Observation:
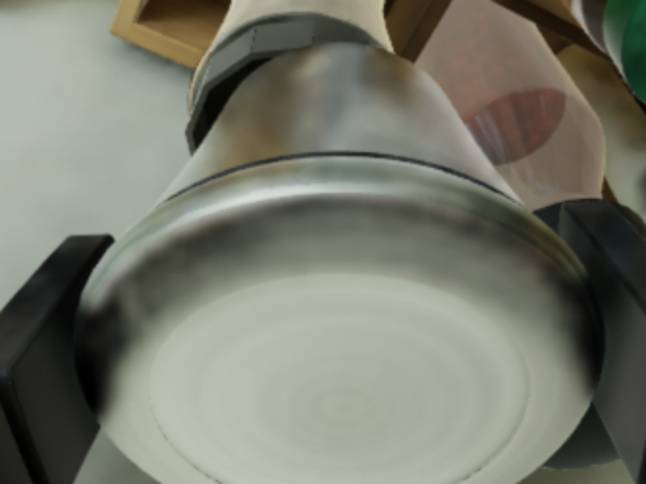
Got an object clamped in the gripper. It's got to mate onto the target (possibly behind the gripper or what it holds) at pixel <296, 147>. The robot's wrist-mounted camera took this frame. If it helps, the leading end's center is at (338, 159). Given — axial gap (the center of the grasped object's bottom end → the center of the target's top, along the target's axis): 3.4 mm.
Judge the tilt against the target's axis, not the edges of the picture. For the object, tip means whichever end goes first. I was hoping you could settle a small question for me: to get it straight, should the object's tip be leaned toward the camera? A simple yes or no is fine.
Yes
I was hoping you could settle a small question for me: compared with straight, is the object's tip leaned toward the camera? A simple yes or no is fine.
No
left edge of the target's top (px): (185, 144)
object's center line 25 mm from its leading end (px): (338, 237)
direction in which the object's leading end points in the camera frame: [0.01, -0.39, 0.92]
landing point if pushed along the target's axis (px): (338, 149)
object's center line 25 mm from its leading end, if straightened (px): (340, 247)
